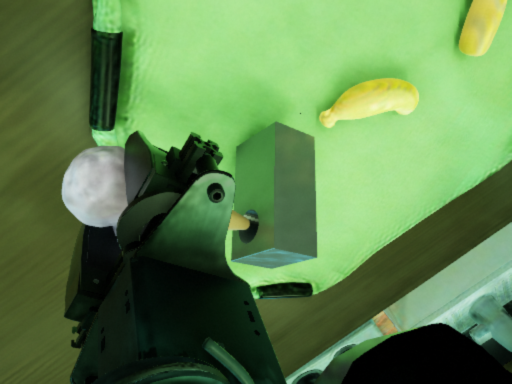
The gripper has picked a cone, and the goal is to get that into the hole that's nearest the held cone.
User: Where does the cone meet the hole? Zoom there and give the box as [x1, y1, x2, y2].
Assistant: [190, 180, 290, 280]
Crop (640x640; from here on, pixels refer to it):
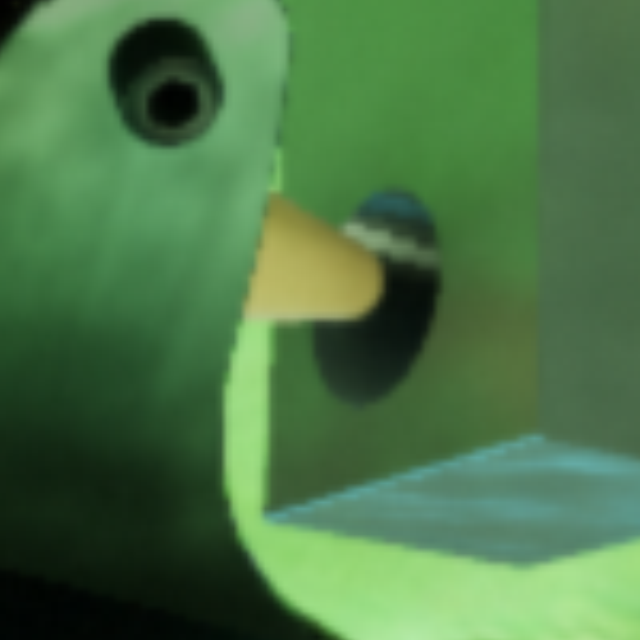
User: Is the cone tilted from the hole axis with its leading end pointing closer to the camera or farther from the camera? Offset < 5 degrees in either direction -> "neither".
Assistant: neither
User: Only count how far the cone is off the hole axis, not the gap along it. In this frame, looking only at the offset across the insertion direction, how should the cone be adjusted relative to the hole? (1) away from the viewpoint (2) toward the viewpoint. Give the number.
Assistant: 1
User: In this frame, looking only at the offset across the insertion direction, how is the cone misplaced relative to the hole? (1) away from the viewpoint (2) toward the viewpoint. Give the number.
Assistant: 2
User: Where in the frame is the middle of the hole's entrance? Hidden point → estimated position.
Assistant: [374, 296]
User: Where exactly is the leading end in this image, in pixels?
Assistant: [374, 287]
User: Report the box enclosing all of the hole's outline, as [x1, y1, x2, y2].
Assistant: [312, 188, 440, 406]
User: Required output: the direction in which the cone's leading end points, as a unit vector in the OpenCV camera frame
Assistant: [0.78, 0.25, 0.58]
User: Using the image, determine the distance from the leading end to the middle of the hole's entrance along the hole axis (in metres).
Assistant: 0.0025 m
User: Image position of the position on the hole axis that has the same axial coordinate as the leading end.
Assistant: [349, 290]
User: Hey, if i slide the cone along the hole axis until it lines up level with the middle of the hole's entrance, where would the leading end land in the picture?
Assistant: [399, 293]
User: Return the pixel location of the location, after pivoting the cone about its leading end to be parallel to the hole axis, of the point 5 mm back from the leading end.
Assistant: [323, 275]
